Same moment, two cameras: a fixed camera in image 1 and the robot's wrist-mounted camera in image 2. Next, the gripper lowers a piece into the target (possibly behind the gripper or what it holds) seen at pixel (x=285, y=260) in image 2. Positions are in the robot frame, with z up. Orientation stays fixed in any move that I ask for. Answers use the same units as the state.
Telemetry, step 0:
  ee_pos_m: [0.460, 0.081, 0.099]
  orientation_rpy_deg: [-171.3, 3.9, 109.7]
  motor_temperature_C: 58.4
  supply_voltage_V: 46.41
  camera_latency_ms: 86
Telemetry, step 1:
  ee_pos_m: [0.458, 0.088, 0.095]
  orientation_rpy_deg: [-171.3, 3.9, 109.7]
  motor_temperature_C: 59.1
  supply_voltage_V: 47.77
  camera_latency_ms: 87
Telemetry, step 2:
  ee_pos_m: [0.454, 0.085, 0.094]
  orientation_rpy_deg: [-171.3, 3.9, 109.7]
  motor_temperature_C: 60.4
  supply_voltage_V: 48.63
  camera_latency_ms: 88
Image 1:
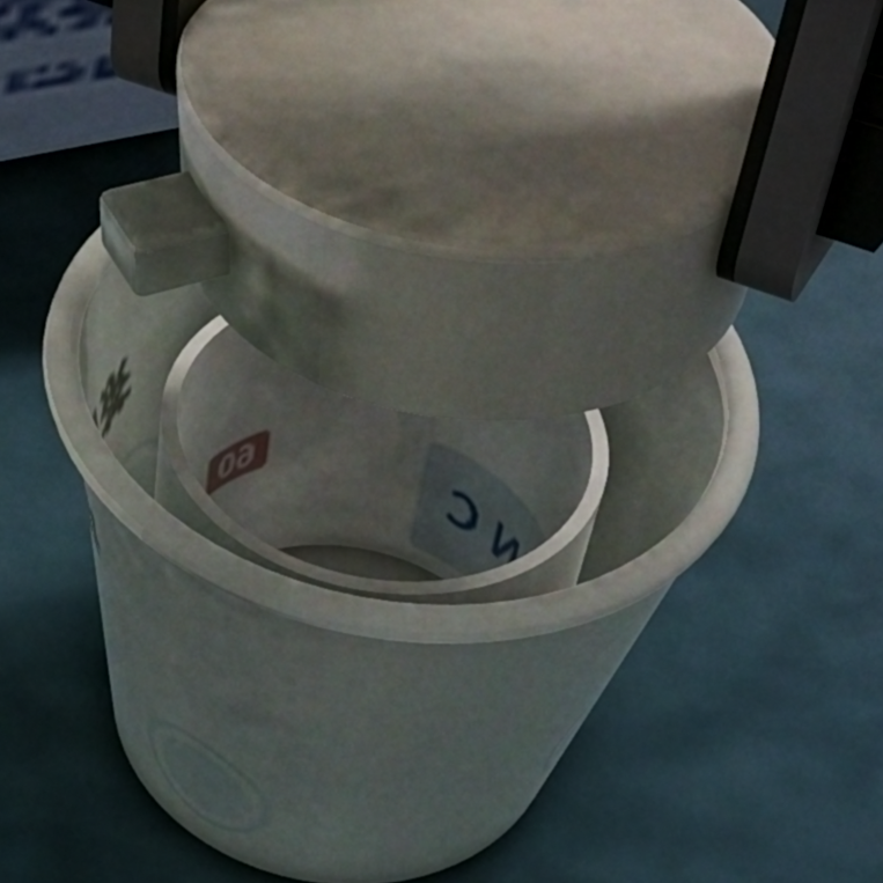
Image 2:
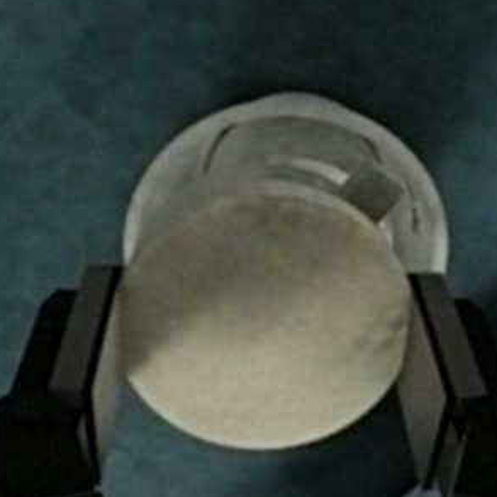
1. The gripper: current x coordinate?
0.454 m
